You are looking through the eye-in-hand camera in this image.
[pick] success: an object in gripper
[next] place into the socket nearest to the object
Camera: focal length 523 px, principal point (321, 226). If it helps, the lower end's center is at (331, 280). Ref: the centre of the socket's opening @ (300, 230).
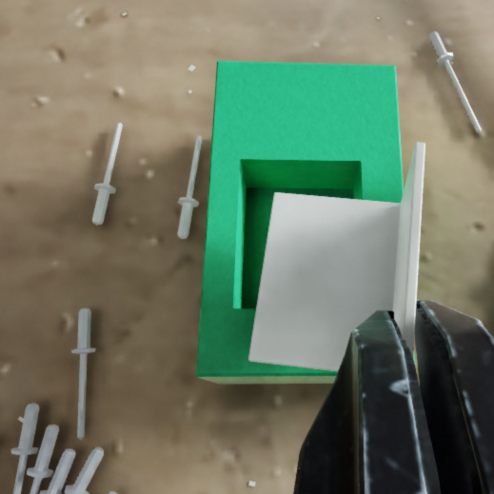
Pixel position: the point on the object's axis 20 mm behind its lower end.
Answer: (328, 258)
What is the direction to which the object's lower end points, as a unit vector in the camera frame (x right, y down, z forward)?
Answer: [0.05, 0.32, 0.94]
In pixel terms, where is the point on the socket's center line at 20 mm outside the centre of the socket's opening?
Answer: (301, 204)
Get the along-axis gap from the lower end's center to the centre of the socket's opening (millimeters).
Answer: 12
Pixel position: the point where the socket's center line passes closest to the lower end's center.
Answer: (301, 215)
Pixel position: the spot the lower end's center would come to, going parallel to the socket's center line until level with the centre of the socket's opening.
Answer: (328, 291)
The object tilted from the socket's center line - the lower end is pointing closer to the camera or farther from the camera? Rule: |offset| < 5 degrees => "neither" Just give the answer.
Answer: neither
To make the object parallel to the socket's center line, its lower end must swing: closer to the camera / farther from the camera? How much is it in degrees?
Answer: 0.9 degrees closer
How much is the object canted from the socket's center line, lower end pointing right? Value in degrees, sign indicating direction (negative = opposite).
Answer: 6.0
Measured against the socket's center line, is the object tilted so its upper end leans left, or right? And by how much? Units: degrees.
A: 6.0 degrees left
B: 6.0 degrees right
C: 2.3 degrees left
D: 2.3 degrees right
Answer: A
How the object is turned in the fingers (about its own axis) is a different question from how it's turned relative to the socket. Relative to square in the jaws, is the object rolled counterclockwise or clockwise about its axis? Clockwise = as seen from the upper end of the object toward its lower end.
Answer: clockwise
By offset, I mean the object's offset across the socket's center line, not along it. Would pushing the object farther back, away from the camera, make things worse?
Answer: No
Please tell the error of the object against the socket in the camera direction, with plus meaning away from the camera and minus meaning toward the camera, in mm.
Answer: -15 mm
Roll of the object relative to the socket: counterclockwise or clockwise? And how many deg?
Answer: 7.1 degrees clockwise
